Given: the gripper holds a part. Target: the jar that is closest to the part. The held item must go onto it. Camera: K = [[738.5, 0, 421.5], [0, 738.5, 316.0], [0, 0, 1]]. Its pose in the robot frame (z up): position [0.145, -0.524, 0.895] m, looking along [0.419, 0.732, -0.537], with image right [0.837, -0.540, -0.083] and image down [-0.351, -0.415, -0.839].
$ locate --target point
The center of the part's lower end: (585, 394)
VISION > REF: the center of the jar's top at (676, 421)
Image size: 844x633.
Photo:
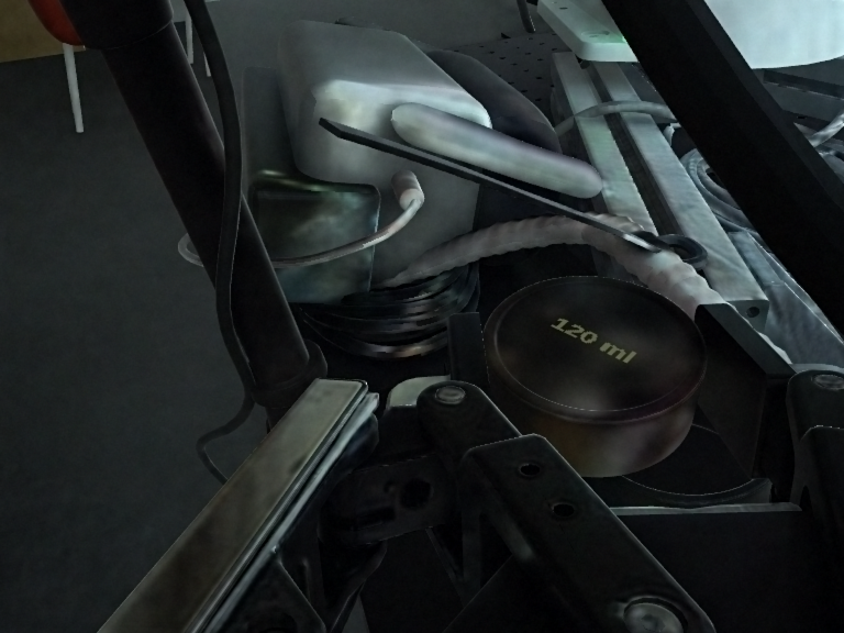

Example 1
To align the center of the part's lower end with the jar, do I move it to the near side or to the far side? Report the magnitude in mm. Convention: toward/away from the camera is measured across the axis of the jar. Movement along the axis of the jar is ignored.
Near side, 2.4 mm
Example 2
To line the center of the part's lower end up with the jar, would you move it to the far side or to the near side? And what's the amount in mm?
Near side, 2.4 mm
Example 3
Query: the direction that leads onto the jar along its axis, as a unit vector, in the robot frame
[0.00, 0.00, -1.00]
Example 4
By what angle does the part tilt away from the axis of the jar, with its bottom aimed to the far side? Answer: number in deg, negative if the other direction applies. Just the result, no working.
4
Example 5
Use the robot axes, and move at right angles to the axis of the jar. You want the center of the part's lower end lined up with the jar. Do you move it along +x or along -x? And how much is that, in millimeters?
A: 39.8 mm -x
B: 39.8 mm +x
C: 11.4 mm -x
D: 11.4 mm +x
D
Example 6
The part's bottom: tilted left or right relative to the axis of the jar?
Left
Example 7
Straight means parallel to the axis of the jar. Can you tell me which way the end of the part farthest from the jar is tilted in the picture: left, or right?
Right
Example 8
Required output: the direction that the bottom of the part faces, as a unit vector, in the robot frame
[0.01, 0.10, -0.99]
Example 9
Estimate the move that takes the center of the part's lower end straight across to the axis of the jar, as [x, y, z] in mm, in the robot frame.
[11.4, -16.9, 0.0]
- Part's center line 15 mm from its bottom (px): (592, 344)
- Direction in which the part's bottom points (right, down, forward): [0.03, 0.79, 0.61]
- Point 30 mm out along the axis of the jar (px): (691, 307)
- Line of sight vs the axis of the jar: 50 deg
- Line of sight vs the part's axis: 47 deg
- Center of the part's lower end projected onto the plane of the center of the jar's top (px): (584, 404)
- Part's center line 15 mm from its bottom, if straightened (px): (587, 340)
